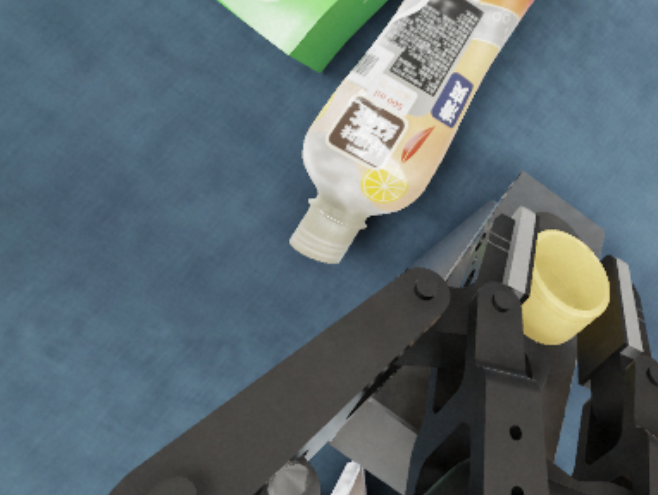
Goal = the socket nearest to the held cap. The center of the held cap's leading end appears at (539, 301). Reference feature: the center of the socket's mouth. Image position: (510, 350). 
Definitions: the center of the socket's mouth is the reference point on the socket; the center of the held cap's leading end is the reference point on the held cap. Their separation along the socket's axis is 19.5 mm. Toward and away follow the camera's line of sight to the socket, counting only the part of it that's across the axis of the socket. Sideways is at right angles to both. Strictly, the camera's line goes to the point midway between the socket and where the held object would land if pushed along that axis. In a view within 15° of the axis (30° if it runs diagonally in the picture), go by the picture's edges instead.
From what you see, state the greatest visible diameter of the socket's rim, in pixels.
97 px
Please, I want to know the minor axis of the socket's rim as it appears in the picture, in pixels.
73 px
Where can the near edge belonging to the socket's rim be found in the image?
(482, 380)
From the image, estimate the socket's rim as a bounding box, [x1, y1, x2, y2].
[469, 308, 549, 399]
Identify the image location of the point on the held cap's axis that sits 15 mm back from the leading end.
(564, 276)
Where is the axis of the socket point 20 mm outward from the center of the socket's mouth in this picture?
(542, 318)
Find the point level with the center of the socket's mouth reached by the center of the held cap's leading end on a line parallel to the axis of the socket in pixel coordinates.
(509, 332)
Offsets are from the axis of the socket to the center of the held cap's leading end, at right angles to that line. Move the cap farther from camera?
No
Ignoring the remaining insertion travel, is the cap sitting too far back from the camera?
Yes.
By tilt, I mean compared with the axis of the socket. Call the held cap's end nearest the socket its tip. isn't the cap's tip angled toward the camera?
no
